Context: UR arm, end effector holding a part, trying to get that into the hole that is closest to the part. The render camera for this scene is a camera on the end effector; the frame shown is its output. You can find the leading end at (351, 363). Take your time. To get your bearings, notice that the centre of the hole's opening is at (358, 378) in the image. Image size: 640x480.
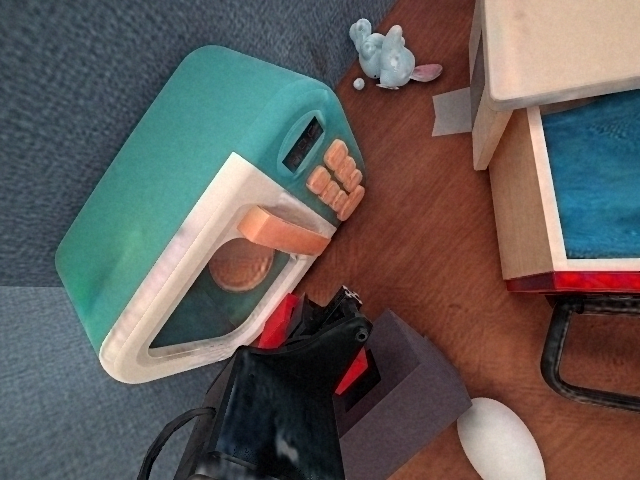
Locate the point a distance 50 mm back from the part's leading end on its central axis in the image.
(286, 328)
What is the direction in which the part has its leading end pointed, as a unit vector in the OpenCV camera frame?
[0.82, 0.53, 0.21]
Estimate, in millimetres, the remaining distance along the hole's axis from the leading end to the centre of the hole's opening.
5.7 mm
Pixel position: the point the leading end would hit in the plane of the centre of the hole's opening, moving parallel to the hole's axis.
(357, 368)
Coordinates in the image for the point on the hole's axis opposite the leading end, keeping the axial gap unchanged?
(352, 373)
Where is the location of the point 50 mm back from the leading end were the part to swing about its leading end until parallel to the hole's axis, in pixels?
(292, 318)
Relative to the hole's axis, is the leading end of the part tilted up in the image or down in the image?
up
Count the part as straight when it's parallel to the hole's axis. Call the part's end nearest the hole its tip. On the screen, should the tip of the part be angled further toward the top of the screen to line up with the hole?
No
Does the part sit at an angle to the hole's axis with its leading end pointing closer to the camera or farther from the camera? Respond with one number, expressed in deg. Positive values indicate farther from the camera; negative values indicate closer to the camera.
0
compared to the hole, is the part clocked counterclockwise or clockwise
clockwise
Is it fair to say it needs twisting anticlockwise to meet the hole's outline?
Yes
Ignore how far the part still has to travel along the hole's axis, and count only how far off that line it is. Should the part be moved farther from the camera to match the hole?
No
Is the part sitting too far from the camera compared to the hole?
Yes
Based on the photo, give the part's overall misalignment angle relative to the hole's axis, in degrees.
8 degrees
